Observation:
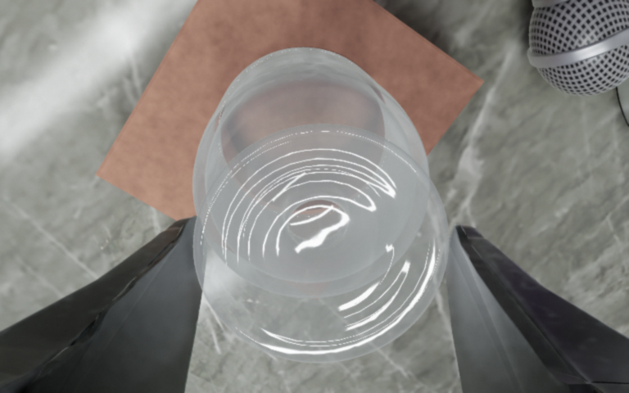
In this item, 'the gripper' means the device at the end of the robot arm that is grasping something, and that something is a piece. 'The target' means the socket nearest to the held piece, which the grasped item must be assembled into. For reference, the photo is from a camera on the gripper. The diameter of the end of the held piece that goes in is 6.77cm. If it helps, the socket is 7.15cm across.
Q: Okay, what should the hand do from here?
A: Tilt the piece's back end 4 deg away from the viewer, pivoting on its leading end. Shift the piece 5.4 mm away from the viewer. Then slide it straight in.
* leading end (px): (303, 137)
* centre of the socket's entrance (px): (304, 132)
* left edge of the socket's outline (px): (220, 141)
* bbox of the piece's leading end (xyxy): [214, 46, 390, 219]
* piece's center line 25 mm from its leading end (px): (306, 152)
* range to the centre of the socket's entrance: 27.0 cm
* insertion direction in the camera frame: [-0.05, -0.37, 0.93]
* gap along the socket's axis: 24.9 mm
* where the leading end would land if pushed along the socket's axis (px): (301, 120)
